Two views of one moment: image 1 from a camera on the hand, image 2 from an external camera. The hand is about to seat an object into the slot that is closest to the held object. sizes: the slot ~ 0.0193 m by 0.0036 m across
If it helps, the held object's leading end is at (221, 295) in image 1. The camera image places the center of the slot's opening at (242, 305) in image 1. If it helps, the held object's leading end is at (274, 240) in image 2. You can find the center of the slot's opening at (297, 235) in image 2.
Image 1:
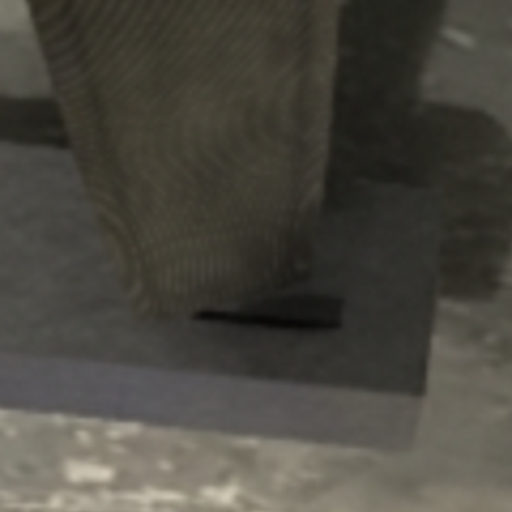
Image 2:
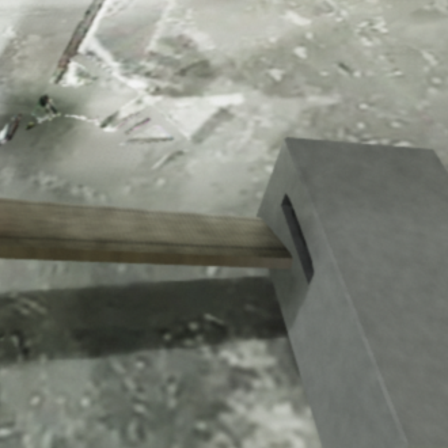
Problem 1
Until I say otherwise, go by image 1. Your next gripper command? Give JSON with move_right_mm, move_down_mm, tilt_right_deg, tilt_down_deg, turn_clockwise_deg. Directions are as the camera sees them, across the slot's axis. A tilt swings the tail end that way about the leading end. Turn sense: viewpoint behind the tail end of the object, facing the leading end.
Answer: {"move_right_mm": 1.9, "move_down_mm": -0.1, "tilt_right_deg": 1, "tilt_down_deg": 0, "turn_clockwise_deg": 21}
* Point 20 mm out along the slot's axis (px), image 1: (241, 255)
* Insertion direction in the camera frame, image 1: [-0.04, 0.27, 0.96]
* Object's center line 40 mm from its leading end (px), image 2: (32, 225)
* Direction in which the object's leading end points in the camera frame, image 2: [0.99, 0.07, 0.12]
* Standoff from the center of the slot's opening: 5 mm
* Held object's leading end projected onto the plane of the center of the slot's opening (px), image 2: (300, 242)
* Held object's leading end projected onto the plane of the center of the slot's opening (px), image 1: (222, 306)
